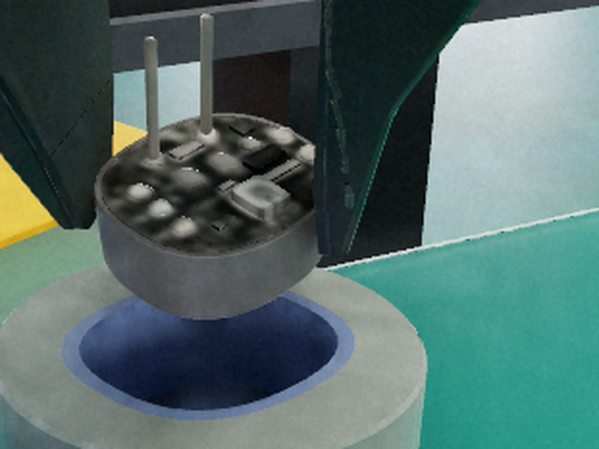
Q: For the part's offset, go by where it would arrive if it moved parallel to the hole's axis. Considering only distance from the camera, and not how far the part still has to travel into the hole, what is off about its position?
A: It is too far from the camera
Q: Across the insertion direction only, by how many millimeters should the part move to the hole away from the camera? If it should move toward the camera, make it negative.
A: -11.9 mm
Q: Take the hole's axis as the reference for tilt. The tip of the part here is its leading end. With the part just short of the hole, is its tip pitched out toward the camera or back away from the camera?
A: Back away from the camera
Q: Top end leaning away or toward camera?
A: toward
